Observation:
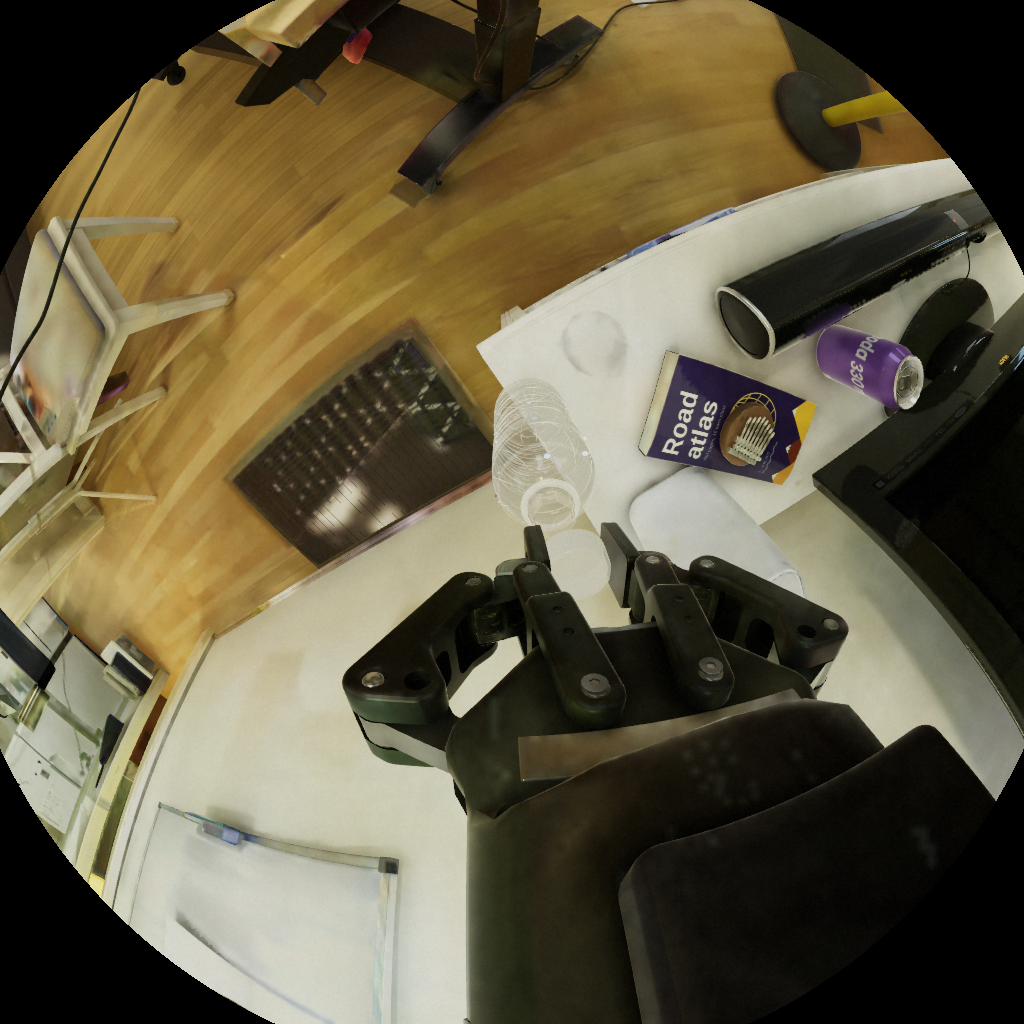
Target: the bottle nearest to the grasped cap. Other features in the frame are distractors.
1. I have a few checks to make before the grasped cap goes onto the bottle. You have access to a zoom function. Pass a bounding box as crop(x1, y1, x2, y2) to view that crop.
crop(490, 460, 640, 610)
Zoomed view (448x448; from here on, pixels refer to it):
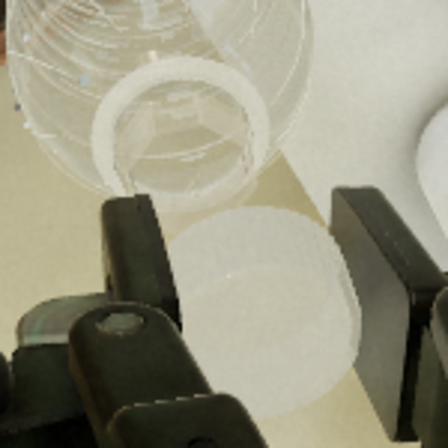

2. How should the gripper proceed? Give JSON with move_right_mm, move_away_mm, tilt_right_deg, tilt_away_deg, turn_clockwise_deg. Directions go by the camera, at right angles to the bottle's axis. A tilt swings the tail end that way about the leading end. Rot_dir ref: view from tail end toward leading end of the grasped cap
{"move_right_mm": -5.0, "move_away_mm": 1.5, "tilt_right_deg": 0, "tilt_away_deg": 0, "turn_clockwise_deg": 0}
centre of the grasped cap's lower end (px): (246, 287)
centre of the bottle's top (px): (189, 178)
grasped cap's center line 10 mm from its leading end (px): (258, 332)
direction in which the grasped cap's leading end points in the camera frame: [-0.03, -0.53, 0.85]
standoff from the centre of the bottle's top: 3.2 cm
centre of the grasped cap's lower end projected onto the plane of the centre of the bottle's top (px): (216, 165)
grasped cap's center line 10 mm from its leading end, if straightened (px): (257, 332)
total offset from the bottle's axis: 0.5 cm
